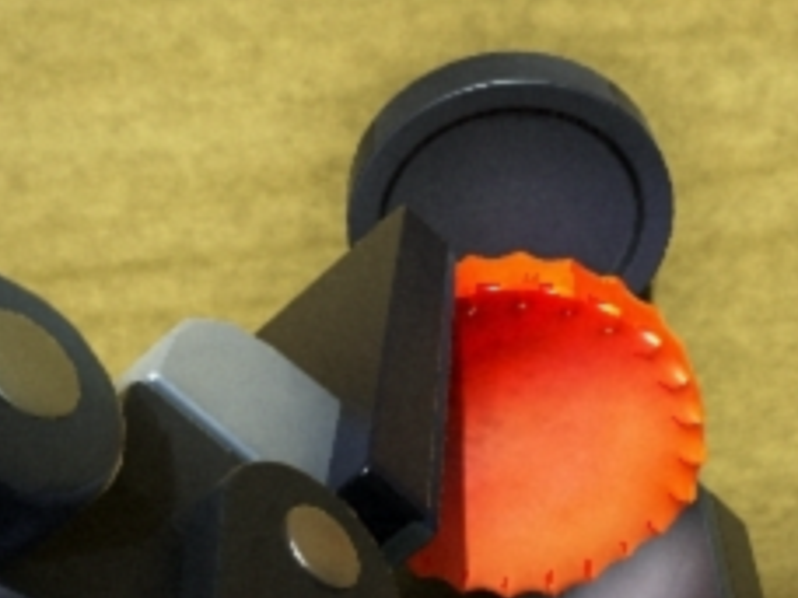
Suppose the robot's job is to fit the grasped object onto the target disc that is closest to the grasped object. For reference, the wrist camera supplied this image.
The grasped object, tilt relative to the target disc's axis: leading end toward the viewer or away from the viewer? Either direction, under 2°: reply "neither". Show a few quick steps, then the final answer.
Leading end at [514, 412]
10 mm back along its center line: [513, 479]
If it were straight, that would be at [527, 491]
The difference has a component of 12.7 px toward the viewer
At about 8.97 px/mm, that's 12.7 / 8.97 = 1.4 mm
Its back end leans asin(1.4 / 10) = 8° that way, so its leading end points away from the viewer
Answer: Away
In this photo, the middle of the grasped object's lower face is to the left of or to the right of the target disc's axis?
Left
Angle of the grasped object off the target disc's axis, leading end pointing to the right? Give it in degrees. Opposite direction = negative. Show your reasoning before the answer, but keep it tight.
Leading end at [514, 412]
10 mm back along its center line: [513, 479]
If it were straight, that would be at [527, 491]
The difference has a component of 12.2 px to the left
At about 12.32 px/mm, that's 12.2 / 12.32 = 1.0 mm
Its back end leans asin(1.0 / 10) = 6° that way, so its leading end points to the right
Answer: 6
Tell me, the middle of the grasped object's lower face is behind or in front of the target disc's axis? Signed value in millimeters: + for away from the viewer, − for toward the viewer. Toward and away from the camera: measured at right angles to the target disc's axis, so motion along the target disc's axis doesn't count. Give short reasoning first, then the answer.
Leading end at [514, 412], target disc at [511, 229]
Gap along the axis ≈ 19.8 mm
Pushed straight on, it lands at [492, 283]
Its miss has a component of 50.0 px away from the viewer
Scale that way ≈ 8.39 px/mm
Offset = 50.0 / 8.39 = 6.0 mm
Answer: 6.0
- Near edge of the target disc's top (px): [485, 81]
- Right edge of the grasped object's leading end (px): [698, 389]
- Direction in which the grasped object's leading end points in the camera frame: [0.06, -0.47, 0.88]
